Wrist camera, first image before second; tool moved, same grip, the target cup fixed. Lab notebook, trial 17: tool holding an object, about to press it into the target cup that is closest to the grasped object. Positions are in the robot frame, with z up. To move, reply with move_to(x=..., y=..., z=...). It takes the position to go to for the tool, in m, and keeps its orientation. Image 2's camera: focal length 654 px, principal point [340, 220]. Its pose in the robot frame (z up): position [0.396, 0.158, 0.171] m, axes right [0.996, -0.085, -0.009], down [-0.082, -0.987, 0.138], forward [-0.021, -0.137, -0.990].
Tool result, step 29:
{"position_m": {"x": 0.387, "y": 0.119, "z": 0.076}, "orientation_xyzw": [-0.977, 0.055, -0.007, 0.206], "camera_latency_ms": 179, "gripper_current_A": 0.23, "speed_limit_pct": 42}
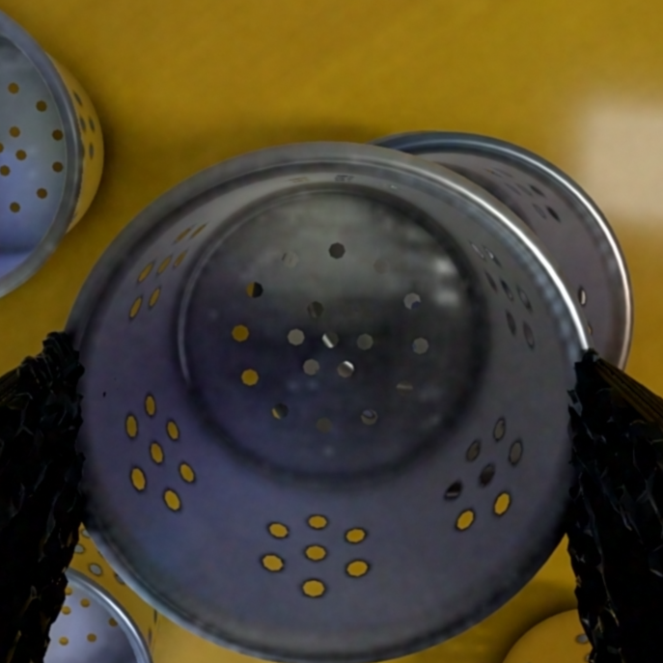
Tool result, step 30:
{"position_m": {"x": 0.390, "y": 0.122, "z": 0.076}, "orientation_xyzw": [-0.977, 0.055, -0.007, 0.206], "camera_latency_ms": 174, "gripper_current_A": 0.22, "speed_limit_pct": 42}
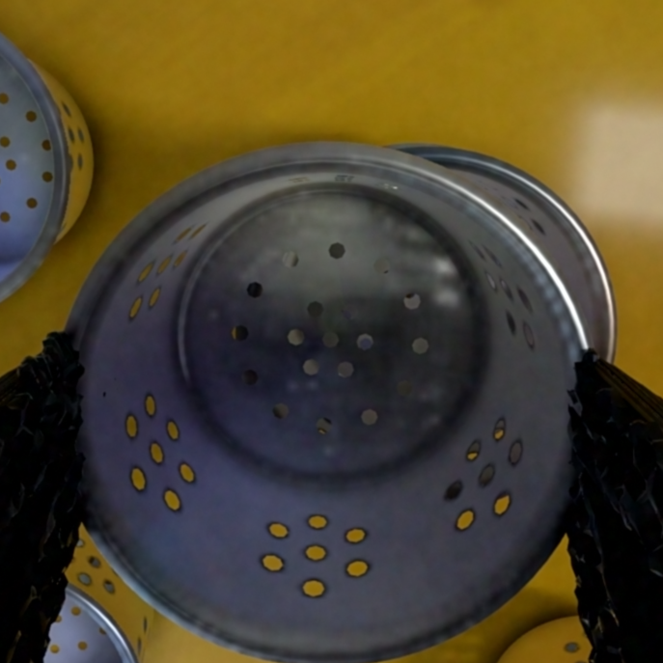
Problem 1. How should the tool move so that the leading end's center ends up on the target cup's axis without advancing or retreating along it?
move_to(x=0.408, y=0.119, z=0.076)
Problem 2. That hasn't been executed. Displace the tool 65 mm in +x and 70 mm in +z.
move_to(x=0.455, y=0.122, z=0.146)
